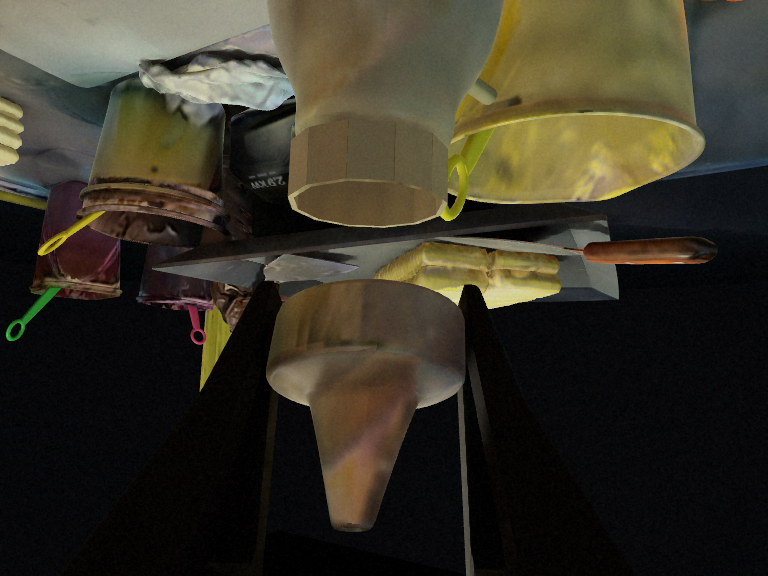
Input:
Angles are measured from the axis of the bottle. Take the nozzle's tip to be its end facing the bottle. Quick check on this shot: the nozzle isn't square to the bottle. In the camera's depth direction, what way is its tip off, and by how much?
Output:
Away from the camera, 22°

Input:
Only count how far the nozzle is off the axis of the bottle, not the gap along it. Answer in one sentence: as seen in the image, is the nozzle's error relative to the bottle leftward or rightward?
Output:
Its error is rightward.

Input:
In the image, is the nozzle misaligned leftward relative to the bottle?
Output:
No

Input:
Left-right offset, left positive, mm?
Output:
-1.5 mm
